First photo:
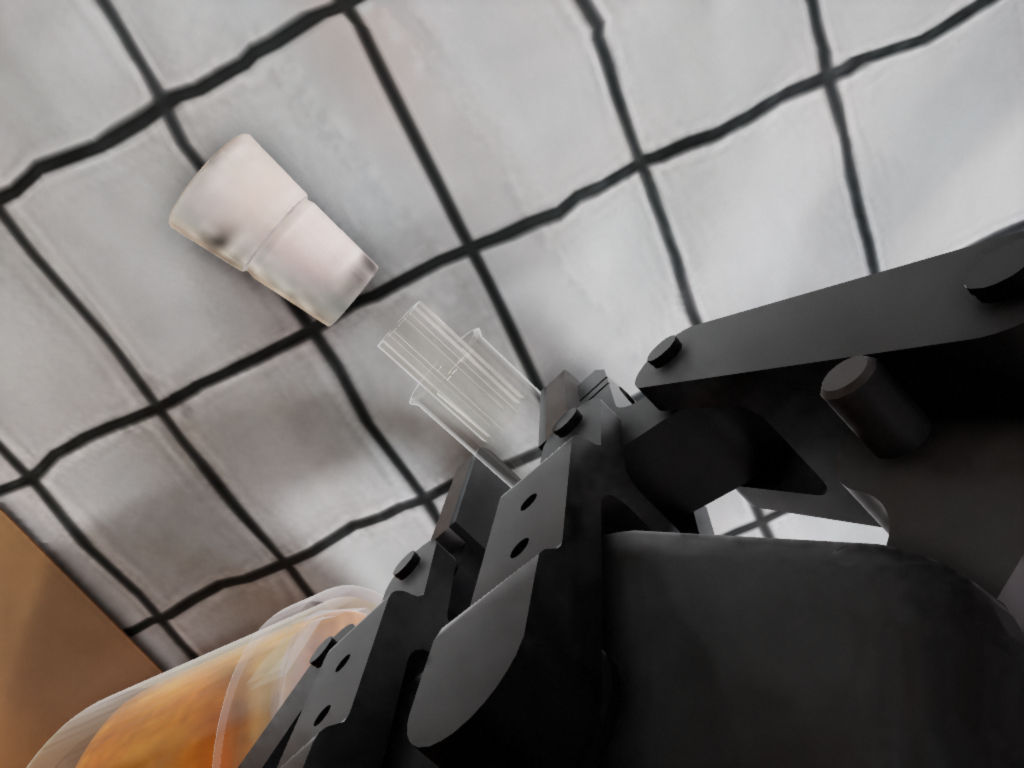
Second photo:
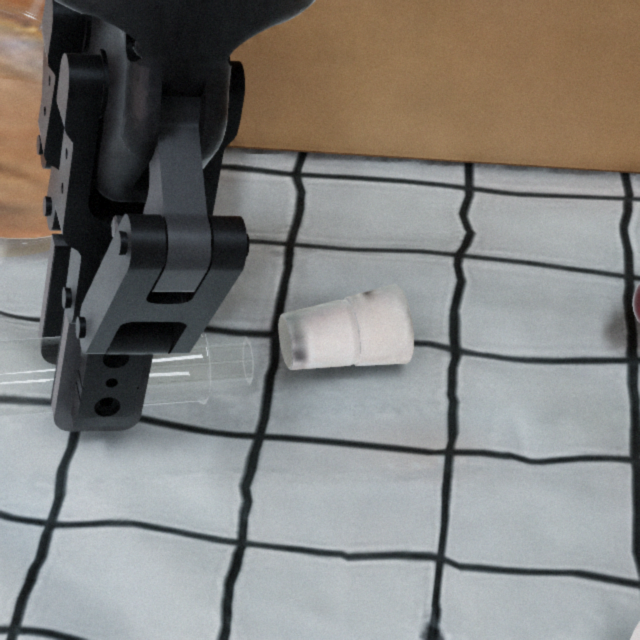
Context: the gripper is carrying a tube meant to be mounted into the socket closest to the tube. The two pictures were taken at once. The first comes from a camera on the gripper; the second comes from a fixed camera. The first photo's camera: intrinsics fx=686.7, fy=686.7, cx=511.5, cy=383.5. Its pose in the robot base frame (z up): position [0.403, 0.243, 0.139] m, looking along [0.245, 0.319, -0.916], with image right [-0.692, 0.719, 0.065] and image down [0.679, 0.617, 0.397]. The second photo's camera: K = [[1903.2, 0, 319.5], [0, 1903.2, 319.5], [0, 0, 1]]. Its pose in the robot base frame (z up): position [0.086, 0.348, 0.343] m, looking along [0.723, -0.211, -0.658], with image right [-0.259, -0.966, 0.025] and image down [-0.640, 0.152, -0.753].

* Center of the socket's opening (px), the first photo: [354, 297]
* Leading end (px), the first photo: [398, 323]
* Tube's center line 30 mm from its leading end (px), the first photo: [505, 421]
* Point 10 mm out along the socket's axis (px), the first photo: [395, 330]
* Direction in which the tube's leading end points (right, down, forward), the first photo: [-0.71, -0.66, -0.23]
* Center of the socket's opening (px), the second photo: [285, 342]
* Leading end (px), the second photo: [248, 360]
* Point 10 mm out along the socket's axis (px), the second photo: [248, 347]
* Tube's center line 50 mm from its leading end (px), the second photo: [56, 374]
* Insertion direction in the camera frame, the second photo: [0.96, -0.15, 0.24]
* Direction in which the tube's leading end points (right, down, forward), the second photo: [0.96, -0.07, 0.26]
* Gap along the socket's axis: 10 mm
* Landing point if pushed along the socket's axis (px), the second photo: [285, 354]
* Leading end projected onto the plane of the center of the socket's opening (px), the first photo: [358, 290]
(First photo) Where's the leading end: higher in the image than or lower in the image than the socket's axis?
Higher
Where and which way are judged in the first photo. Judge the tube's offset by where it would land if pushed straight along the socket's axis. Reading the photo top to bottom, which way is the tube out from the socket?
Toward the top
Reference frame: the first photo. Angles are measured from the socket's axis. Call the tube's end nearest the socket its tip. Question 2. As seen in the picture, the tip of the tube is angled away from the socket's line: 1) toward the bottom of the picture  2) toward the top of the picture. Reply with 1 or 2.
2
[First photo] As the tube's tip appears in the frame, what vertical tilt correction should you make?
Tip tilted down
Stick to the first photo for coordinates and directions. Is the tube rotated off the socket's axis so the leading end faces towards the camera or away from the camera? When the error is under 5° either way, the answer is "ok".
ok
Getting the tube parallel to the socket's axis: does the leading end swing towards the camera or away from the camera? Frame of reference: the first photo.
Towards
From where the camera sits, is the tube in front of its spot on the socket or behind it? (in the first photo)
behind
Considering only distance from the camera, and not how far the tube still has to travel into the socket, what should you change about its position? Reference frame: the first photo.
Move it closer to the camera
